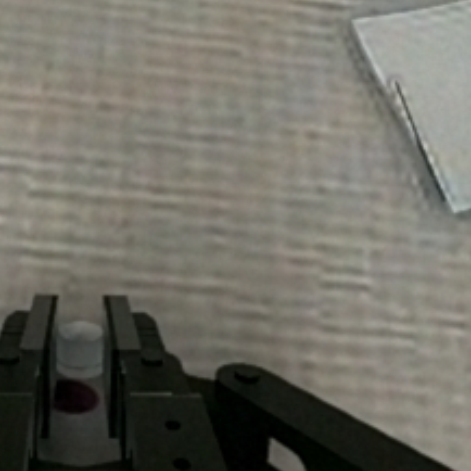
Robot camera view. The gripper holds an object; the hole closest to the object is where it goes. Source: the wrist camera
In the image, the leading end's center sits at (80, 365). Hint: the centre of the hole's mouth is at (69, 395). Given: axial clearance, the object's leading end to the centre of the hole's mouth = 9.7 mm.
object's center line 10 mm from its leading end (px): (81, 333)
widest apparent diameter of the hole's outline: 53 px
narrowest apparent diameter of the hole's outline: 31 px
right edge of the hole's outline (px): (96, 400)
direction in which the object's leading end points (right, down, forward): [-0.03, 0.97, 0.25]
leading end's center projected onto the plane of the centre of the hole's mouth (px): (75, 395)
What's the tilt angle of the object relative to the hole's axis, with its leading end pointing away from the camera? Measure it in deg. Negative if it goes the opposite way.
-1
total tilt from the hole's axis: 7°
